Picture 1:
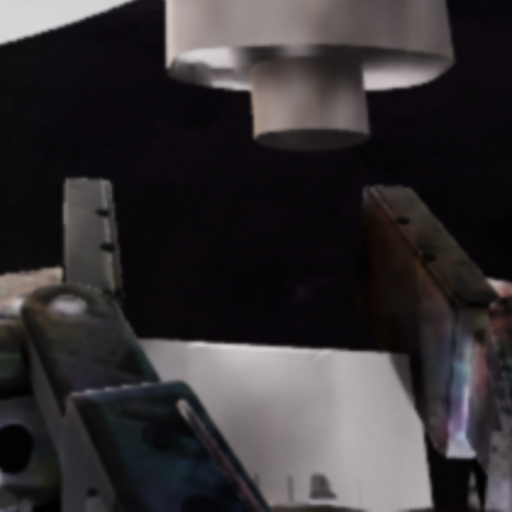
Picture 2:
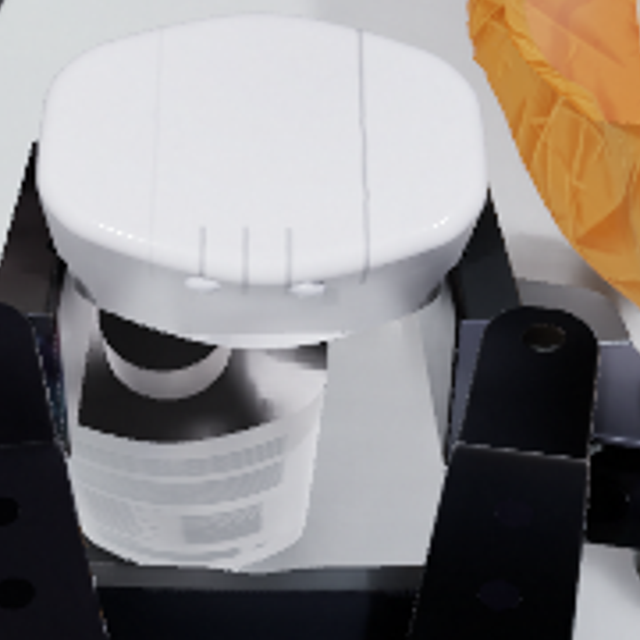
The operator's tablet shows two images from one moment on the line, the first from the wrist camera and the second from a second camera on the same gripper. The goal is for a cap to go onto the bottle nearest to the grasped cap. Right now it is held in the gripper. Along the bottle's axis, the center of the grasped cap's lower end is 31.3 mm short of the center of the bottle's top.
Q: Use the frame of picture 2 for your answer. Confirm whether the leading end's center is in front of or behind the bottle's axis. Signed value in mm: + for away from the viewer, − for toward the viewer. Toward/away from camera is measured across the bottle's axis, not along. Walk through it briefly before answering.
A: Picture 2: leading end at (258, 221), bottle at (163, 309)
Picture 1: leading end at (248, 347), bottle at (311, 140)
Let g be the gap along the axis, d the offset away from picture 2's camera, and s the offset to the right in picture 2
s ≈ 12.3 mm
In picture 2 it looks 8.5 mm out along the axis: 0.38 g + 0.92 d - 0.08 s = 8.5
In picture 1 it looks 29.8 mm out along the axis: 0.98 g + 0.19 d - 0.03 s = 29.8
Solving: g = 31.3 mm, d = -2.6 mm
=> -2.6

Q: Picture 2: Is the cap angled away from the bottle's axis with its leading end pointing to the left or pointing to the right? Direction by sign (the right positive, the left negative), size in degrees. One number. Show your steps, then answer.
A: Leading end at (258, 221)
20 mm back along its center line: (264, 140)
If it were straight, that would be at (260, 136)
The difference has a component of 3.8 px to the right
At about 9.84 px/mm, that's 3.8 / 9.84 = 0.4 mm
Its back end leans asin(0.4 / 20) = 1° that way, so its leading end points to the left
=> -1

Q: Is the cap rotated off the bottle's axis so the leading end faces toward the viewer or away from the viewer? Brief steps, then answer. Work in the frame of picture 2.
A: If it were straight, the cap would be seen about 26° from end-on
It's seen about 24° from end-on
Its back end leans 26 - 24 = 2° toward the viewer, so its leading end points away from the viewer
=> Away
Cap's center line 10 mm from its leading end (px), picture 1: (251, 422)
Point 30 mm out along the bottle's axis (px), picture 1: (329, 340)
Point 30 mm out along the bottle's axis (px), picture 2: (150, 212)
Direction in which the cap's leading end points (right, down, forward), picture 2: [-0.05, 0.56, 0.83]
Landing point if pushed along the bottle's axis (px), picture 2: (256, 321)
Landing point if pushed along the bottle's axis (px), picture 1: (236, 136)
